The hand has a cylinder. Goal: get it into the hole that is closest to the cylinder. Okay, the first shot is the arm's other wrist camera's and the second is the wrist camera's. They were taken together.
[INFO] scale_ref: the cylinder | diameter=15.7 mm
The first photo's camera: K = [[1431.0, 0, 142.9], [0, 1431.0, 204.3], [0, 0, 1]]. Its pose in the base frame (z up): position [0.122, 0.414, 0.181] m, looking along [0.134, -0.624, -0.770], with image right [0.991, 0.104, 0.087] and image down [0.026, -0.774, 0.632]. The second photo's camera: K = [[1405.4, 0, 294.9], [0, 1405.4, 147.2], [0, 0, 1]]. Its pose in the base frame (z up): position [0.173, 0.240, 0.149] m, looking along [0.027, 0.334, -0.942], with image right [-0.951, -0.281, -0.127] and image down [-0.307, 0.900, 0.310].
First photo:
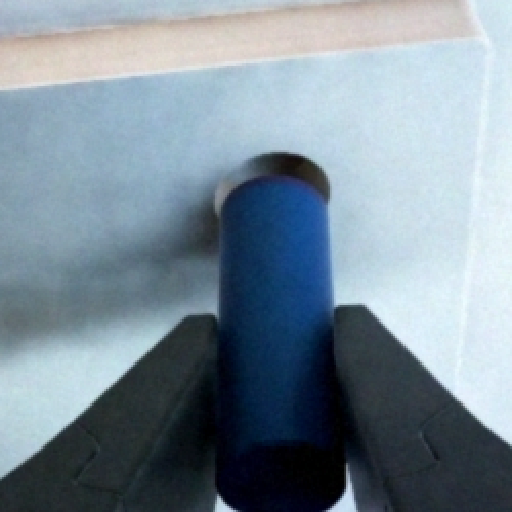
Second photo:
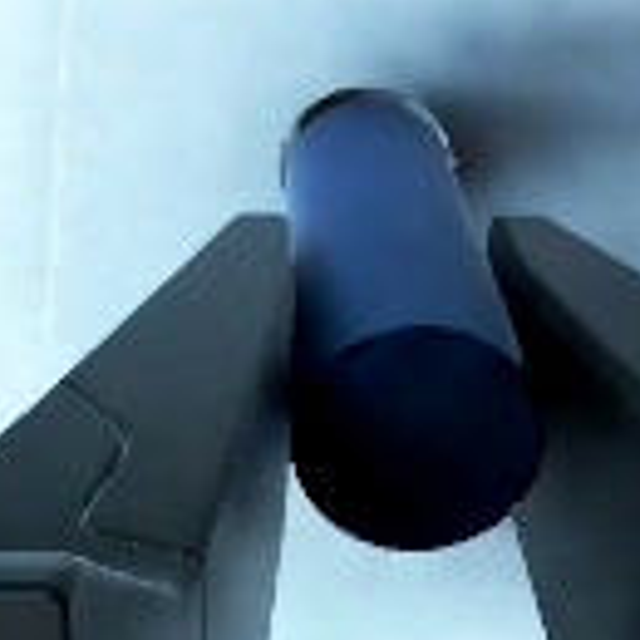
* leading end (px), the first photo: (274, 214)
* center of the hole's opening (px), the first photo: (272, 198)
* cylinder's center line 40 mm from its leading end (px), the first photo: (279, 427)
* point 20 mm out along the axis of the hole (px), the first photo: (295, 291)
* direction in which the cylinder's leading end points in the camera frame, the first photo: [0.05, -0.65, 0.75]
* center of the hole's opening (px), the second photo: (366, 172)
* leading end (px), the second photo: (367, 179)
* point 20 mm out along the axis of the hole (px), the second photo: (348, 250)
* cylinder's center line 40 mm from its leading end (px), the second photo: (405, 377)
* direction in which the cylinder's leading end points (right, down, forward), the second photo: [-0.02, -0.31, 0.95]
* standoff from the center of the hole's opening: 3.1 mm
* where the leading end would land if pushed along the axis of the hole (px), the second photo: (370, 168)
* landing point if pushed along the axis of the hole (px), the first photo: (270, 201)

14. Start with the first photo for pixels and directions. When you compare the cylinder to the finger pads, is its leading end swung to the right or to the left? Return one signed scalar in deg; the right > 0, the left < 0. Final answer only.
-0.8

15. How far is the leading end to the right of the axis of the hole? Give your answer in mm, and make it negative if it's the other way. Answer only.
-0.3

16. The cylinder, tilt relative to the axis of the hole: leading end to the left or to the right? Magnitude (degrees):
right, 8.1°

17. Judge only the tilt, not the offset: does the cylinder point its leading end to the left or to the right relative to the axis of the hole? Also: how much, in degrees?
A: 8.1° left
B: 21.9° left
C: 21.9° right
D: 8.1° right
D

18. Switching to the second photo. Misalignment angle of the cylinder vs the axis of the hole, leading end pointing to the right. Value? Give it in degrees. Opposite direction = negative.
-8.0

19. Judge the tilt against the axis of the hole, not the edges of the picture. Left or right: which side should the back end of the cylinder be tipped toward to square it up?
Left

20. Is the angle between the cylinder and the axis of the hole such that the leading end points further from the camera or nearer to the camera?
further

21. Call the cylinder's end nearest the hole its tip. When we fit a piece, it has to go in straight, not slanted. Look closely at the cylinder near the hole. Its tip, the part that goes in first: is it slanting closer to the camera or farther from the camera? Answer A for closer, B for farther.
B
